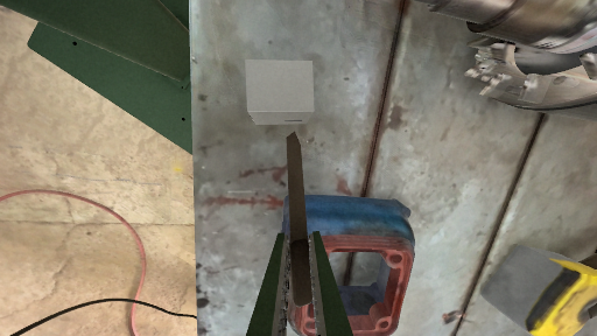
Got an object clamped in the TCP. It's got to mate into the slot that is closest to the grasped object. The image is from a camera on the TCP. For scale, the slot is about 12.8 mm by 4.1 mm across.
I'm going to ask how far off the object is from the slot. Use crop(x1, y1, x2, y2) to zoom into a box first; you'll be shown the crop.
crop(240, 90, 360, 210)
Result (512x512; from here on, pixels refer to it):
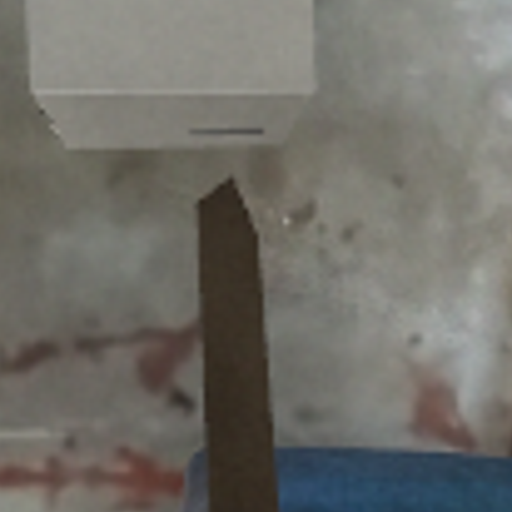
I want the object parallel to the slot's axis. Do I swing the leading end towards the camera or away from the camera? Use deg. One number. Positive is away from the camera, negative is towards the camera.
1
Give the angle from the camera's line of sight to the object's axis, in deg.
80
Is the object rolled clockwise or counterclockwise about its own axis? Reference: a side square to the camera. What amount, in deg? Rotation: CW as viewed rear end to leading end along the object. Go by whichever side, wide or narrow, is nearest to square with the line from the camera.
Unclear from this view: probably between 54° clockwise and 17° clockwise. A closer look or another angle would help.
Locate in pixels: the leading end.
x=226, y=176
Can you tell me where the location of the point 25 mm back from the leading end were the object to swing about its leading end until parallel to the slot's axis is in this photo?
x=231, y=329
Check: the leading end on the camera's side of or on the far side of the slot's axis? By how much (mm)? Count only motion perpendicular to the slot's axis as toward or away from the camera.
Can't tell exactly from this view: somewhere between 10.0 mm to the camera's side and 5.0 mm to the far side. A closer look or another angle would help.
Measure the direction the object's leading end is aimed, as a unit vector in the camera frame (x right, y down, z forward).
[-0.06, -1.00, -0.02]
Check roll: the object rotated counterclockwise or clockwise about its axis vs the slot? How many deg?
Can't tell exactly from this view: somewhere between 39° clockwise and 1° clockwise. A closer look or another angle would help.
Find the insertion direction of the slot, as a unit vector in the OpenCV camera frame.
[-0.04, -1.00, -0.01]
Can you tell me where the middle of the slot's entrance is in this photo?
x=227, y=131
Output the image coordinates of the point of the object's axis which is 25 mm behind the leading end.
x=234, y=329
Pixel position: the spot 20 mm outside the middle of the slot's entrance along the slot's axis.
x=232, y=250
